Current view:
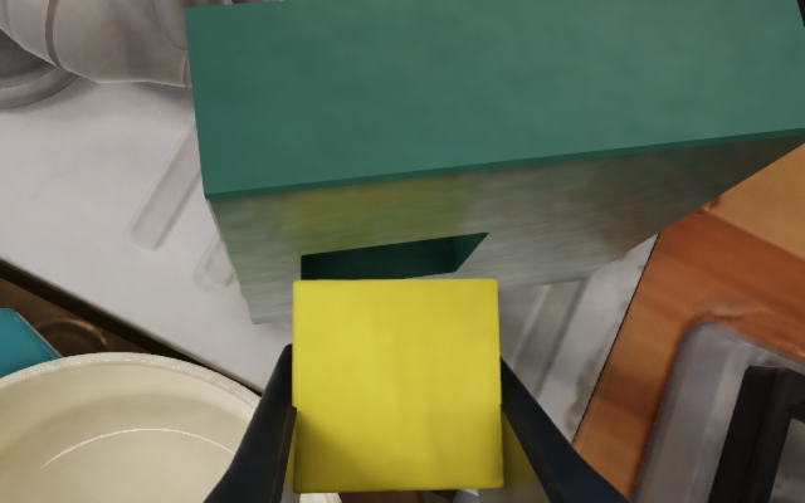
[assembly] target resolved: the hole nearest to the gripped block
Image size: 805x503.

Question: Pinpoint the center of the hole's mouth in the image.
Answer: [387, 264]
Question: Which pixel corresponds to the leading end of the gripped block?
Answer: [389, 289]
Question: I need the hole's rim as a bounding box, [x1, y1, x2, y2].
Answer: [300, 231, 490, 292]
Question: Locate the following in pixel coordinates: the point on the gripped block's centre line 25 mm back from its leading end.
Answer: [392, 450]
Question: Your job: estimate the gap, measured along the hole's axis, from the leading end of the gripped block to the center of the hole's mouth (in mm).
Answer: 6.1 mm
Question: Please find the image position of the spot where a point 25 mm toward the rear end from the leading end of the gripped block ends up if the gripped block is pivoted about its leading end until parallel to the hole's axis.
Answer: [414, 448]
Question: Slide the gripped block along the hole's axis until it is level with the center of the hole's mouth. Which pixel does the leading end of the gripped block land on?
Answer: [384, 252]
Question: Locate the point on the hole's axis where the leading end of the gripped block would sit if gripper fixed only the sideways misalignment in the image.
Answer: [392, 299]
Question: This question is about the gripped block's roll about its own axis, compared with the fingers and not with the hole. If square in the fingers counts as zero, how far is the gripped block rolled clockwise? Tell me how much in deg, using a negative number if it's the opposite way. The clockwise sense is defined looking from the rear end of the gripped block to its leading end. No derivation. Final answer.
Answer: -1
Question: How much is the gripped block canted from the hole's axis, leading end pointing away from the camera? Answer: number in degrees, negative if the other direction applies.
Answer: -4
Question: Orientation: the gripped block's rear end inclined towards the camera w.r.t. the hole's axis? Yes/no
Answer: no
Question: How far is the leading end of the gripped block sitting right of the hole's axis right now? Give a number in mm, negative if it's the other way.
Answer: -0.2
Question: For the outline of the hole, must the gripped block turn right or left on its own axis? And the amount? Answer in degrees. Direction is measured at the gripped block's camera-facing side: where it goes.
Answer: right, 3°
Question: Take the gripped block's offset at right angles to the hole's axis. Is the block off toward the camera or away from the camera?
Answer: toward the camera
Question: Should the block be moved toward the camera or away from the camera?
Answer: away from the camera
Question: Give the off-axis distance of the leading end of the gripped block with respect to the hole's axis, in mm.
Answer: 10.2 mm
